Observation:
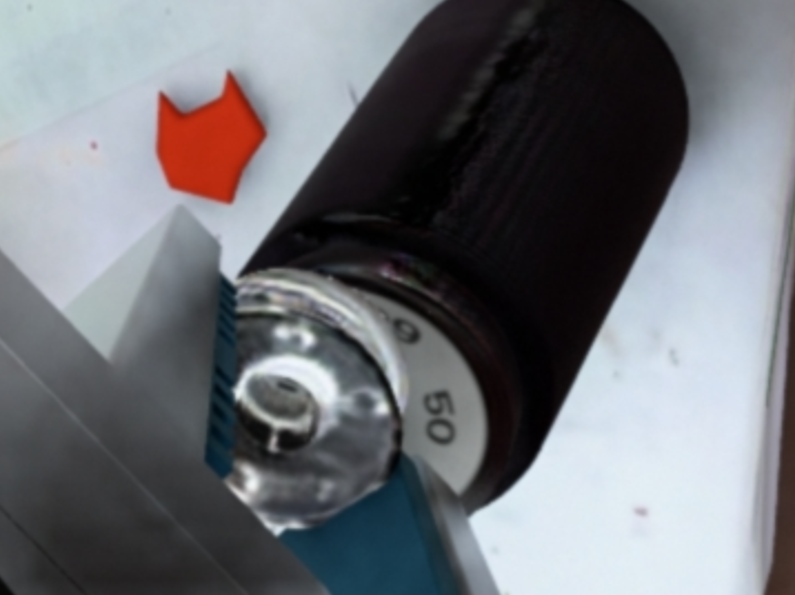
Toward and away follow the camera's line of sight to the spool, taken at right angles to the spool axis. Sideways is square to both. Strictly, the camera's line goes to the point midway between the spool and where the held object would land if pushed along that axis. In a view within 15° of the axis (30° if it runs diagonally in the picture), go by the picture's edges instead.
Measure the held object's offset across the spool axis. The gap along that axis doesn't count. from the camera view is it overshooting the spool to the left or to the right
to the left
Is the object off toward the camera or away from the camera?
toward the camera
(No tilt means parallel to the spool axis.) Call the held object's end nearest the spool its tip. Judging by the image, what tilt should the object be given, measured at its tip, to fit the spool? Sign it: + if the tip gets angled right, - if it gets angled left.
8°
